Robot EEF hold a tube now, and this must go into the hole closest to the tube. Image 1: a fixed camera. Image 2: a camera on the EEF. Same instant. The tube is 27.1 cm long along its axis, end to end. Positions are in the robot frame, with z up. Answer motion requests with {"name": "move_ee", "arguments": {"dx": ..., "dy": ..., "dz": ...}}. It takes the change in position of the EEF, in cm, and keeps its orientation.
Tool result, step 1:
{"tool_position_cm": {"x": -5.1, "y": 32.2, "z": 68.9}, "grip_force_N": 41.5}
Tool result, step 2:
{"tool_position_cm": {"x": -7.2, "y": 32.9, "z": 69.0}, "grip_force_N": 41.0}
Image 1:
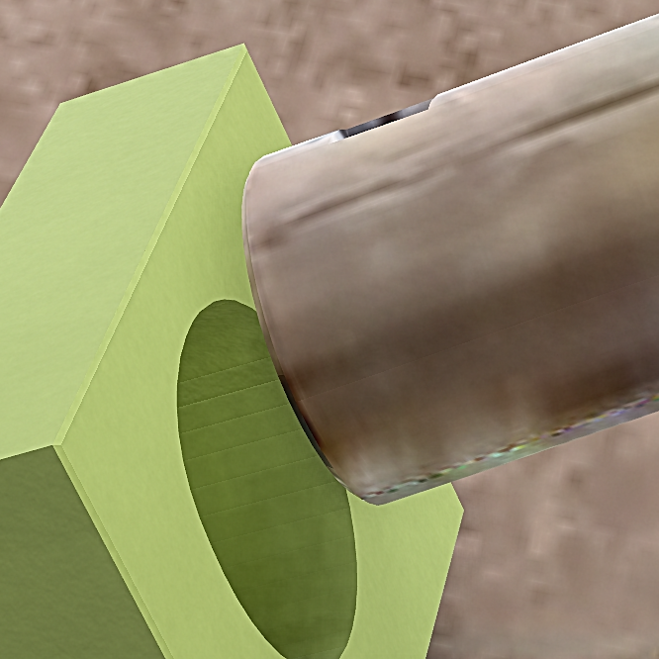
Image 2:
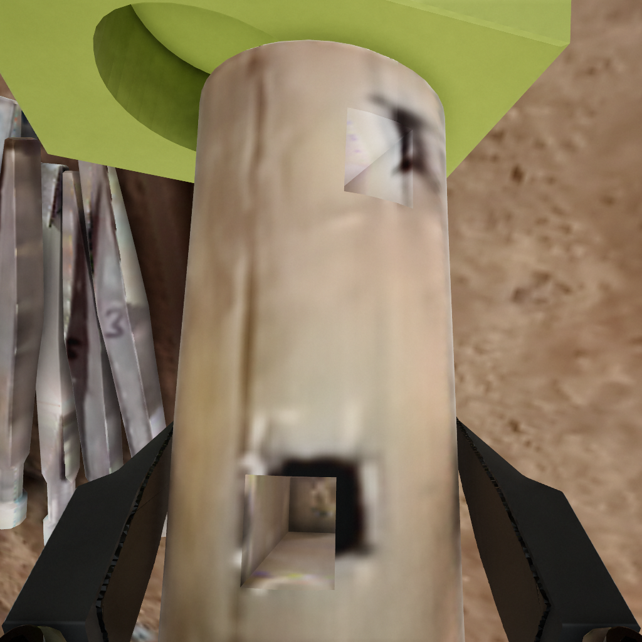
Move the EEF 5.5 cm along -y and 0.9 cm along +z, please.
{"name": "move_ee", "arguments": {"dx": 0.0, "dy": -5.5, "dz": 0.9}}
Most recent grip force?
41.0 N
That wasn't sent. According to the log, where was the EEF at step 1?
{"x": -5.1, "y": 32.2, "z": 68.9}
